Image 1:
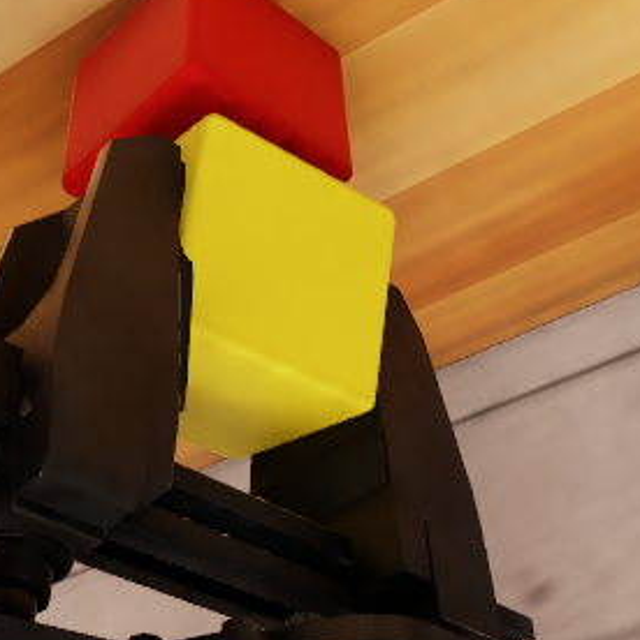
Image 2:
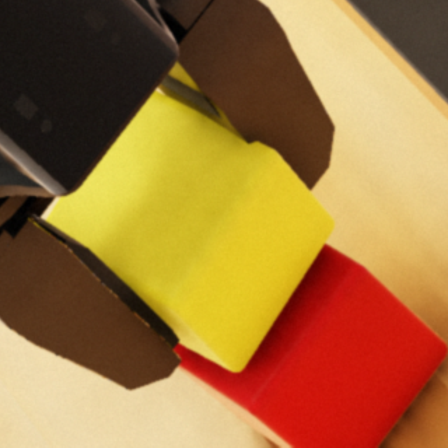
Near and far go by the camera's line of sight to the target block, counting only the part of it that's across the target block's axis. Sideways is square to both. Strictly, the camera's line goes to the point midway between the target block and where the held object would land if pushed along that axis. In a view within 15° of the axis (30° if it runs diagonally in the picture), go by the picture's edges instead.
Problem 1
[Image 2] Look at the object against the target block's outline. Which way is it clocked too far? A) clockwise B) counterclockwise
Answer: B
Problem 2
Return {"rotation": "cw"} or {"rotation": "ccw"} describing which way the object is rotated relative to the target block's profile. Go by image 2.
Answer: {"rotation": "ccw"}
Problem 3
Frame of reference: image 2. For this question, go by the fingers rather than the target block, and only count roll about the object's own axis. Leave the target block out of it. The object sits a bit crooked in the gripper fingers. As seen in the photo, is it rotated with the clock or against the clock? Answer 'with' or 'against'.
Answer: against
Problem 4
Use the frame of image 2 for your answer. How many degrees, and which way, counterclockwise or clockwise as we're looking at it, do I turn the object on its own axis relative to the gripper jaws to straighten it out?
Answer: 6 degrees clockwise
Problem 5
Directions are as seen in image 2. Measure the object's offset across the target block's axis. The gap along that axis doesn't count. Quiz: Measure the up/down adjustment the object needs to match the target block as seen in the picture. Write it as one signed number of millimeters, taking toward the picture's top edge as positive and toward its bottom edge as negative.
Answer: -1.3 mm
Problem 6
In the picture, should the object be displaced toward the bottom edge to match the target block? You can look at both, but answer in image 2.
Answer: Yes
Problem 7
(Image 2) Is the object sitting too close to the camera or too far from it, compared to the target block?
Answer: Too far
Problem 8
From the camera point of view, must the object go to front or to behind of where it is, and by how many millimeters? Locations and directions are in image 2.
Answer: To front, 5.4 mm
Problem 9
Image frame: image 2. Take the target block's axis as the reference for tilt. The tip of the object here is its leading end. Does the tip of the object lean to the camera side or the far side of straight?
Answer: It leans to the far side, by 15°.
